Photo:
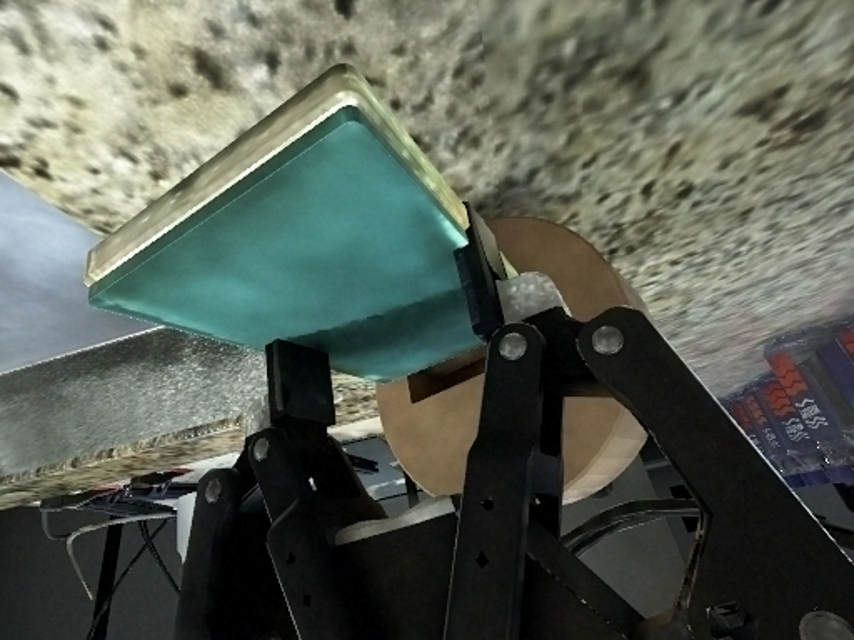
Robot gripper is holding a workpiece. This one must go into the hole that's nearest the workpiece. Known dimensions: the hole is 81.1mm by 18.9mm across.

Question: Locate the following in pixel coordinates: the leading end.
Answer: (454, 341)

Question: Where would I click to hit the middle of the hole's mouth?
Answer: (476, 353)

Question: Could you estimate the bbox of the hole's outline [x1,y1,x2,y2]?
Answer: [406, 294, 565, 403]

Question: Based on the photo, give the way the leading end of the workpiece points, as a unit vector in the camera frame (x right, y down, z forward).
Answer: [0.47, 0.27, 0.84]

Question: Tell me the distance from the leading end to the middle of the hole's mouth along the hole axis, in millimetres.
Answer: 10

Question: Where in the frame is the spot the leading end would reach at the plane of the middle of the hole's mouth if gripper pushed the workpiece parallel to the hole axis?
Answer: (468, 346)

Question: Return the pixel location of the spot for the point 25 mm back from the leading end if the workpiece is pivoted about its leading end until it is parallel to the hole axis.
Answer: (415, 328)

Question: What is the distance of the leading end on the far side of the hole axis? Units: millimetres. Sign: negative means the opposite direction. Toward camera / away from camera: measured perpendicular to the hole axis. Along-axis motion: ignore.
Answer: 5

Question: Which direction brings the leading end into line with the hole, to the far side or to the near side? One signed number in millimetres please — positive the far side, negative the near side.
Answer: -5

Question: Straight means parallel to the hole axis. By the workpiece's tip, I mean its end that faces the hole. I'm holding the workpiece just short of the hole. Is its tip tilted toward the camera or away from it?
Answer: Away from the camera.

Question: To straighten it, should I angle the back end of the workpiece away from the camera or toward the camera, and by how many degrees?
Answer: Away from the camera, 11 degrees

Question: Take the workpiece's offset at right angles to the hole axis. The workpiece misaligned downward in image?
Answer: No

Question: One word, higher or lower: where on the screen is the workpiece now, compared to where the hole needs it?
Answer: higher
